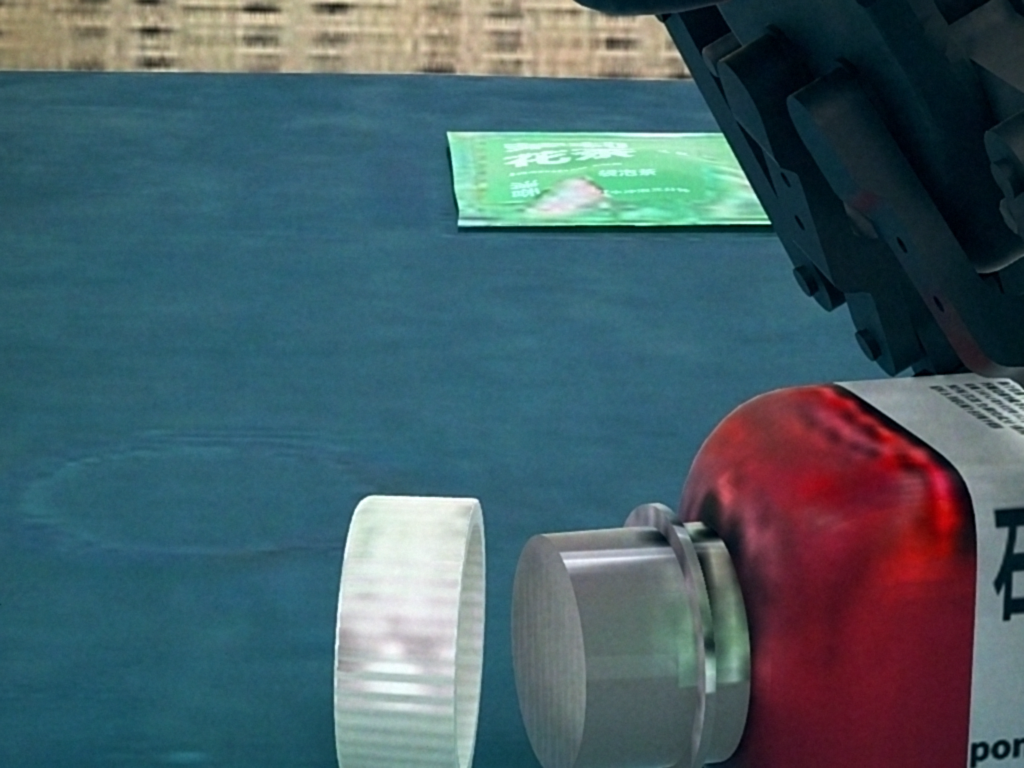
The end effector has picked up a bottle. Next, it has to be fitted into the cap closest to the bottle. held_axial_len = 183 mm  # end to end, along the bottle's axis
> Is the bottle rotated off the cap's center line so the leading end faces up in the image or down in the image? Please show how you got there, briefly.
Leading end at x=547, y=655
50 mm back along its center line: x=889, y=625
If it were straight, that would be at x=918, y=675
The difference has a component of 49.0 px up in the image
At about 7.33 px/mm, that's 49.0 / 7.33 = 6.7 mm
Its back end leans asin(6.7 / 50) = 8° that way, so its leading end points down in the image
Answer: down

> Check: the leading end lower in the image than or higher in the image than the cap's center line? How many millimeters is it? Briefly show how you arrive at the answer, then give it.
Leading end at x=547, y=655, cap at x=470, y=647
Gap along the axis ≈ 10.5 mm
Pushed straight in, it lands at x=470, y=651
Its miss has a component of 4.6 px down in the image
Scale that way ≈ 7.39 px/mm
Offset = 4.6 / 7.39 = 0.6 mm
Answer: lower, 0.6 mm

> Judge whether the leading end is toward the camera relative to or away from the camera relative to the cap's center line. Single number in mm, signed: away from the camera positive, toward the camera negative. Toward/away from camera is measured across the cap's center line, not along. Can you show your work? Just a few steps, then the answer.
Leading end at x=547, y=655, cap at x=470, y=647
Gap along the axis ≈ 10.5 mm
Pushed straight in, it lands at x=470, y=651
Its miss has a component of 0.2 px away from the camera
Scale that way ≈ 0.69 px/mm
Offset = 0.2 / 0.69 = 0.3 mm
Answer: 0.3

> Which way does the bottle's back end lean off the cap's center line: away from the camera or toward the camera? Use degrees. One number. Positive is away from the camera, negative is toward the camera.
22

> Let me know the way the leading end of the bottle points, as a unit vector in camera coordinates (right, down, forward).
[-0.95, 0.06, -0.29]
